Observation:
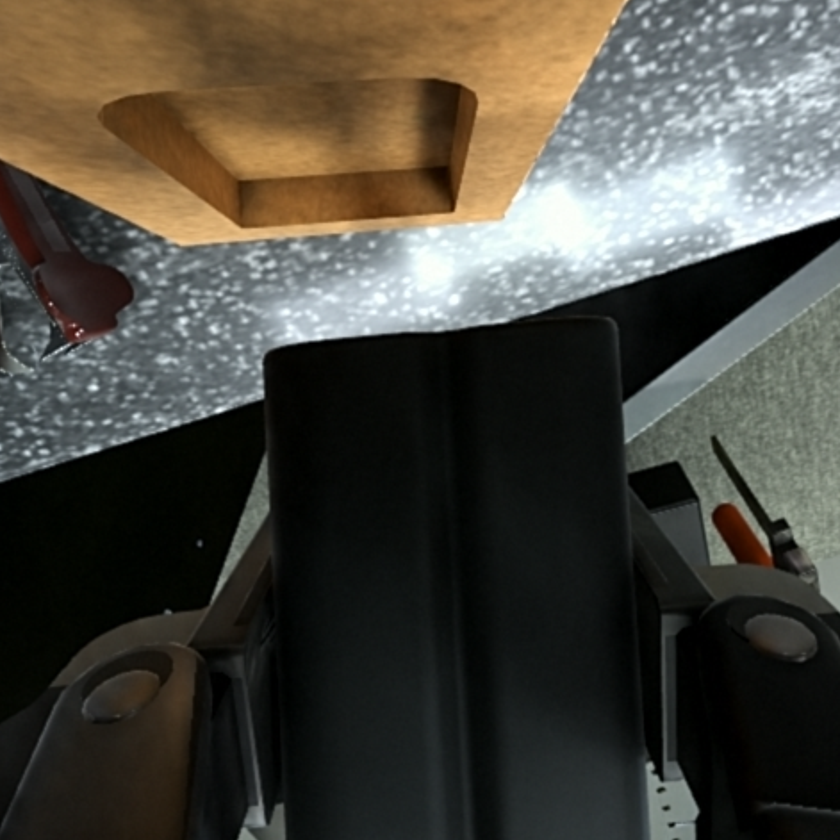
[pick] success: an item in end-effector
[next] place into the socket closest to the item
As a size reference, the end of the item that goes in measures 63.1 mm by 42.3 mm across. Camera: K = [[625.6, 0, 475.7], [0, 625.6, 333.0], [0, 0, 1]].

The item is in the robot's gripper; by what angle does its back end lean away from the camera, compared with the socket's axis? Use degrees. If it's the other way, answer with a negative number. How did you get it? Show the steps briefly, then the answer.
If it were straight, the item would be seen about 89° from end-on
It's seen about 85° from end-on
Its back end leans 89 - 85 = 4° nearer to the camera, so its leading end points further from the camera
Answer: -4

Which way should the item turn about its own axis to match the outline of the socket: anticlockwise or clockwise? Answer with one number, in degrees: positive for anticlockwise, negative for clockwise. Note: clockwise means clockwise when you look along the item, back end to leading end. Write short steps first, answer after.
Across its leading end, its midline runs from (304, 361) to (571, 336)
Matched to the socket, that would run from (303, 361) to (571, 336)
So it's rolled about 1° anticlockwise
Answer: -1

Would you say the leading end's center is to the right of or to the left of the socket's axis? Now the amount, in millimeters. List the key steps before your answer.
Leading end at (440, 348), socket at (326, 175)
Gap along the axis ≈ 28.7 mm
Pushed straight in, it lands at (423, 167)
Its miss has a component of 97.0 px to the right
Scale that way ≈ 6.42 px/mm
Offset = 97.0 / 6.42 = 15.1 mm
Answer: Right, 15.1 mm

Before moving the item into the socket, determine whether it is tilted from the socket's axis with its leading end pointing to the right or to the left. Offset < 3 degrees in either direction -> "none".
none

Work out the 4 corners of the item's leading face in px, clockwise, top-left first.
(241, 343), (633, 307), (539, 351), (336, 370)

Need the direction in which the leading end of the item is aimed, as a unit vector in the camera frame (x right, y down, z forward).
[-0.10, -0.99, 0.10]

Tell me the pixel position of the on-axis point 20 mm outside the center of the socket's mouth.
(337, 302)

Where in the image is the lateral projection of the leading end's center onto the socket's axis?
(342, 358)

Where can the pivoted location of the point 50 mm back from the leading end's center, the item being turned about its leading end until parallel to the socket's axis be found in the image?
(470, 673)
